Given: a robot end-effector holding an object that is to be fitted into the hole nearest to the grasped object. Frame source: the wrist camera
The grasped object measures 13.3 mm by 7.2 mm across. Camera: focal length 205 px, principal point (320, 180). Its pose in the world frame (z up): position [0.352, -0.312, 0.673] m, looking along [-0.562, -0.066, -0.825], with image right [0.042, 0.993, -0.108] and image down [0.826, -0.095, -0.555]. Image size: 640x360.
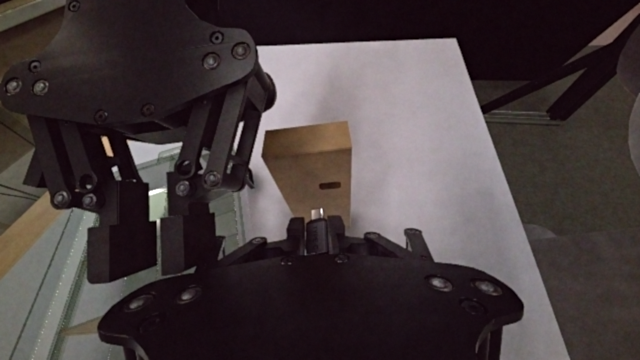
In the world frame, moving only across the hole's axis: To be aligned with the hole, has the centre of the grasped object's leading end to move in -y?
no
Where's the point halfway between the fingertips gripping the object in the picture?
(316, 231)
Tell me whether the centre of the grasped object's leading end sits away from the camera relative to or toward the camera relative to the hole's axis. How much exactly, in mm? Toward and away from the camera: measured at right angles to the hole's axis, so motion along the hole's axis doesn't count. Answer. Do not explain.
toward, 3.7 mm
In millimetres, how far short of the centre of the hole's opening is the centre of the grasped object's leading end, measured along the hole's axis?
18.3 mm
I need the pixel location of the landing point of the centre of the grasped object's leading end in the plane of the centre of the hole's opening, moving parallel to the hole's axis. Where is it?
(316, 183)
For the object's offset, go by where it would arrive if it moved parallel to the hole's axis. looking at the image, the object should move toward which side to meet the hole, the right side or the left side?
the right side
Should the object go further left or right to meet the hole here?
right
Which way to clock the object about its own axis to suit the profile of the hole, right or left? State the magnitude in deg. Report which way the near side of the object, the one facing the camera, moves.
right, 19°
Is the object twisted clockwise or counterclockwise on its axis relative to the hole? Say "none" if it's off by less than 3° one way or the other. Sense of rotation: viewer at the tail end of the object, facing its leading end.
counterclockwise
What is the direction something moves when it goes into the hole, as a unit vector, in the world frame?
[-1.00, 0.00, 0.00]
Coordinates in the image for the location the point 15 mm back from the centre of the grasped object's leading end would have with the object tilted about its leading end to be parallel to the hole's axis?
(318, 234)
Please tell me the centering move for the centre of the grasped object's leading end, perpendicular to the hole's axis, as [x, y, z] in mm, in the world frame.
[0.0, 8.7, -4.2]
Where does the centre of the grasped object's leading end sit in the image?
(317, 209)
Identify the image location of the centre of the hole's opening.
(330, 185)
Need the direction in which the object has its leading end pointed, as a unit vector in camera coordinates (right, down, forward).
[-0.04, -0.83, 0.56]
